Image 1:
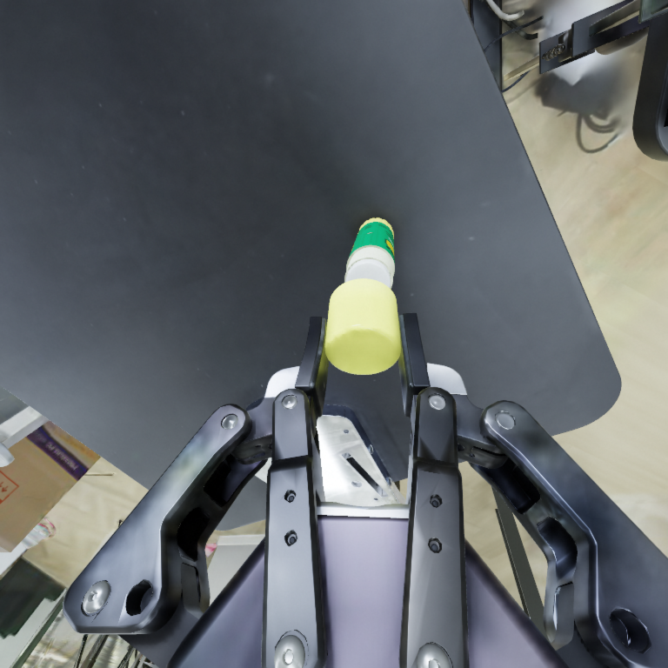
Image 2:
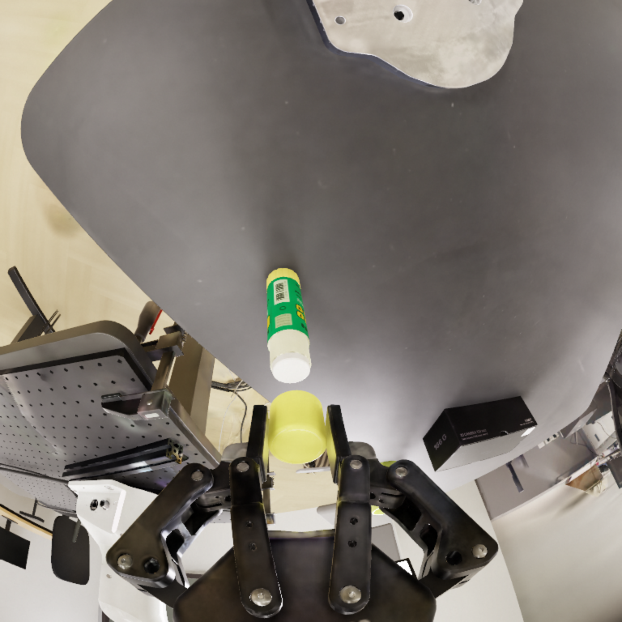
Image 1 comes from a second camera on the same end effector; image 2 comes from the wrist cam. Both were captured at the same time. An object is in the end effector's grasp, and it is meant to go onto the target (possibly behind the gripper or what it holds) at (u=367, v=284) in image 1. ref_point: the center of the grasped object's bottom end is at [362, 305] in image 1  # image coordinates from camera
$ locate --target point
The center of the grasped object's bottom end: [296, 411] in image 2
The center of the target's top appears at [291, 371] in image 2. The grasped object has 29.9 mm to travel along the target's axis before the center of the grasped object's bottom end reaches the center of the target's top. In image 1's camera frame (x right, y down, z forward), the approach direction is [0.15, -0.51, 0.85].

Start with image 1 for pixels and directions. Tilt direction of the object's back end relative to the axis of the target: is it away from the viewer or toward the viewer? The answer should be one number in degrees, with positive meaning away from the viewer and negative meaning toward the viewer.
15.3

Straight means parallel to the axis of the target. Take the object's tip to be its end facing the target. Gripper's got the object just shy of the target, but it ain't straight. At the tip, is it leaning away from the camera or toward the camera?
Toward

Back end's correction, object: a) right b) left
b

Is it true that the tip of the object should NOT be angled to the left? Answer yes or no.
yes

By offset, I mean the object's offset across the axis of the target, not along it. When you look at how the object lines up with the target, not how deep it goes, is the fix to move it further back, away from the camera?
Yes

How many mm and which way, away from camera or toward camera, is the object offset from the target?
1.5 mm toward the camera.
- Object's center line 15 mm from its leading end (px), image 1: [362, 328]
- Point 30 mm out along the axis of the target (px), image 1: [363, 308]
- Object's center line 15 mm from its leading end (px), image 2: [296, 428]
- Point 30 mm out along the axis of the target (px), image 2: [295, 409]
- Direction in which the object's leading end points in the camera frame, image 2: [-0.06, -0.36, 0.93]
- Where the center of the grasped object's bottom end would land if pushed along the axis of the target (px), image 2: [292, 373]
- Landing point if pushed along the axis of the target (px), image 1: [366, 281]

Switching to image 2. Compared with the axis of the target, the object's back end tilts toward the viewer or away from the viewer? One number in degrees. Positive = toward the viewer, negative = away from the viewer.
16.3

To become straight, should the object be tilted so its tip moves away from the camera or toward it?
It should be tilted so its tip moves toward the camera.
